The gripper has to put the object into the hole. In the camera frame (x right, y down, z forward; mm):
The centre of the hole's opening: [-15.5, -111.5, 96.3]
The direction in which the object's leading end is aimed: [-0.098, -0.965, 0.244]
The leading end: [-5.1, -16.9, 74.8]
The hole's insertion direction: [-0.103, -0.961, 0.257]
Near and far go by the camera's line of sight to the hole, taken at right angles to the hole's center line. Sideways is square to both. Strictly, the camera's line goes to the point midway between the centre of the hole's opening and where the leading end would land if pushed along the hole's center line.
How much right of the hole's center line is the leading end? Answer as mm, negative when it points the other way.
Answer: 0.4
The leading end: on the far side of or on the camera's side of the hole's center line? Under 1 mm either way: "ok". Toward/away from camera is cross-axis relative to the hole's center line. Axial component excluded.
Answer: Far side
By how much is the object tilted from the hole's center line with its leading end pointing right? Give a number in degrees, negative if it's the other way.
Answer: 0
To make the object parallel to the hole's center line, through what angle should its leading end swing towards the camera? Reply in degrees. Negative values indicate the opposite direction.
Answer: -1
